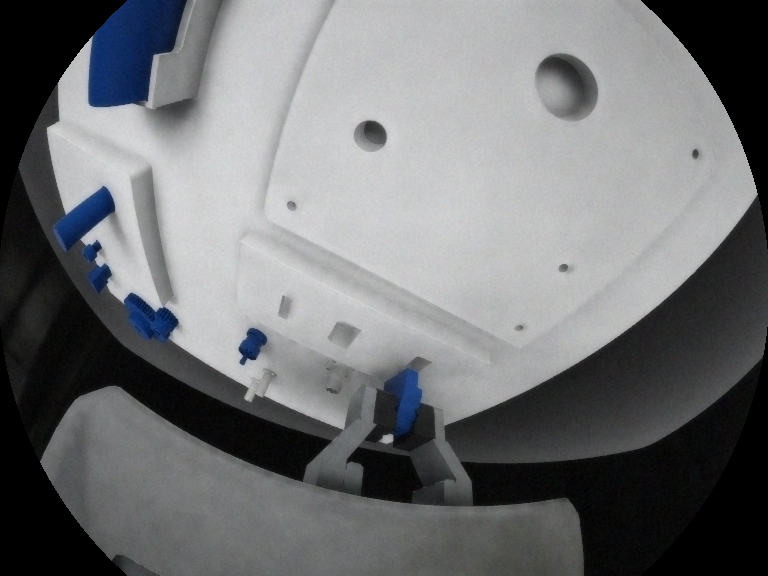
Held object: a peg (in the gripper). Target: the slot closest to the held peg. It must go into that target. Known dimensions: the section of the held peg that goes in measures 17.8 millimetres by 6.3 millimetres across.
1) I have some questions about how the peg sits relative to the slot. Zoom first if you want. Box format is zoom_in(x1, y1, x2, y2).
zoom_in(340, 320, 480, 460)
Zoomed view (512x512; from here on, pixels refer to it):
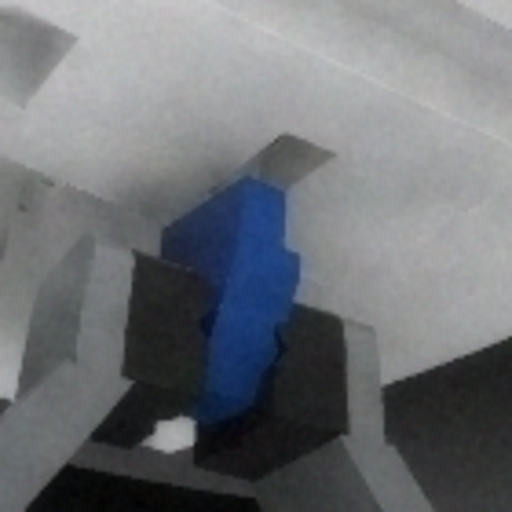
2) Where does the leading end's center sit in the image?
(222, 212)
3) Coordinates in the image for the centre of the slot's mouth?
(268, 175)
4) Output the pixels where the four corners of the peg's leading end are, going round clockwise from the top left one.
(162, 229), (246, 174), (287, 193), (201, 246)
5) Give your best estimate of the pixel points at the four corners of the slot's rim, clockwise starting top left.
(206, 193), (285, 132), (337, 155), (254, 212)
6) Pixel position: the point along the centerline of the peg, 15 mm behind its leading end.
(212, 319)
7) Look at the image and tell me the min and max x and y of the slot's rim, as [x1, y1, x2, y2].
[206, 132, 337, 212]
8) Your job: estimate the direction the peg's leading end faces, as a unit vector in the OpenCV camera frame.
[0.12, -0.63, 0.77]
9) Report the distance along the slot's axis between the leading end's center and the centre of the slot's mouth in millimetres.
7.5 mm
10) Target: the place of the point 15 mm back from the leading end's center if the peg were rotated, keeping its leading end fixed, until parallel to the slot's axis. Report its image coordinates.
(200, 321)
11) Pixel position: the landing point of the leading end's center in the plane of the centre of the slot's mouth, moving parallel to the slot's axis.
(232, 162)
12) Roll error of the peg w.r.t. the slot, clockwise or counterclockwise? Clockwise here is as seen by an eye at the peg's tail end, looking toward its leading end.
Clockwise
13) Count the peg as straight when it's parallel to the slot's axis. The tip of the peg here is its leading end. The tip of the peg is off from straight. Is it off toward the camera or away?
away
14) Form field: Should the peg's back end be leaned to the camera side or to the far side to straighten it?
The back end should be leaned 4° to the far side.
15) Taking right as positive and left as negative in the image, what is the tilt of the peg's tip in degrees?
-5°
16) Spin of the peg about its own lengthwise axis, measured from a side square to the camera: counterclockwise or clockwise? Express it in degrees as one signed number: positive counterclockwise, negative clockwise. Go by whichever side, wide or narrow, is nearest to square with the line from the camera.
-34
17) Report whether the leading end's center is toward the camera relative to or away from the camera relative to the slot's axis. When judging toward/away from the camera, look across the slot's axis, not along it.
Toward
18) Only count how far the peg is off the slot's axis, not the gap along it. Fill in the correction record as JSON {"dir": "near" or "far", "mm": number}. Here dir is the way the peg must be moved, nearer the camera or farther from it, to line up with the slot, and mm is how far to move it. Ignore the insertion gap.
{"dir": "far", "mm": 1.9}
